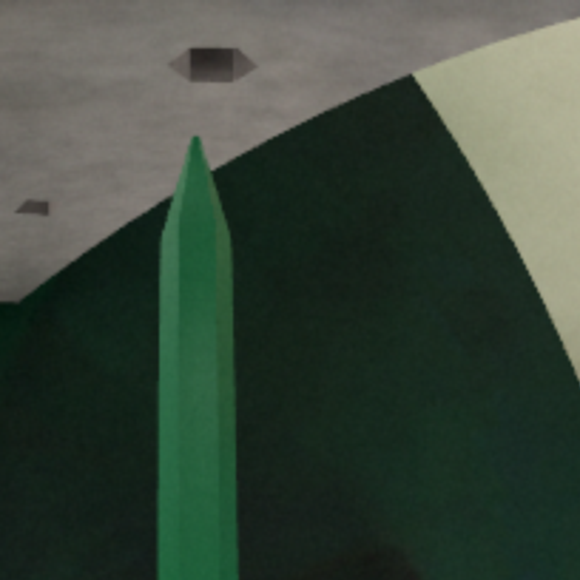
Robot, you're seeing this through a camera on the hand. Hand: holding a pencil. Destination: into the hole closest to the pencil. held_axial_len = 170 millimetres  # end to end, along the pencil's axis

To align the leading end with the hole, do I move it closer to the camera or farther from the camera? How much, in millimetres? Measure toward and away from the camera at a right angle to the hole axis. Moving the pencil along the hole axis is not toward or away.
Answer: 3 mm closer
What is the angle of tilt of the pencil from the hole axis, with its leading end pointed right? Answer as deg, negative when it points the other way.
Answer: 0
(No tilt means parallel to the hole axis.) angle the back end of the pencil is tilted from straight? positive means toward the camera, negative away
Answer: +19°
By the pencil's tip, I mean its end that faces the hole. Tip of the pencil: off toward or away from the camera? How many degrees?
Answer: Away, 19°
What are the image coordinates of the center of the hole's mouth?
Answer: x=212, y=65
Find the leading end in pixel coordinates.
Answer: x=195, y=138
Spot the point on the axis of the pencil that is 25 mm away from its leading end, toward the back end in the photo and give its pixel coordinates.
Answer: x=196, y=295
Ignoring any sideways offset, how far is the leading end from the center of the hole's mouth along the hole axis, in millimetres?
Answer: 10 mm
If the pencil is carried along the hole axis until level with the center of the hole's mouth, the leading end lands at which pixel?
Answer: x=195, y=76
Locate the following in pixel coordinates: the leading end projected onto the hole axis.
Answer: x=214, y=128
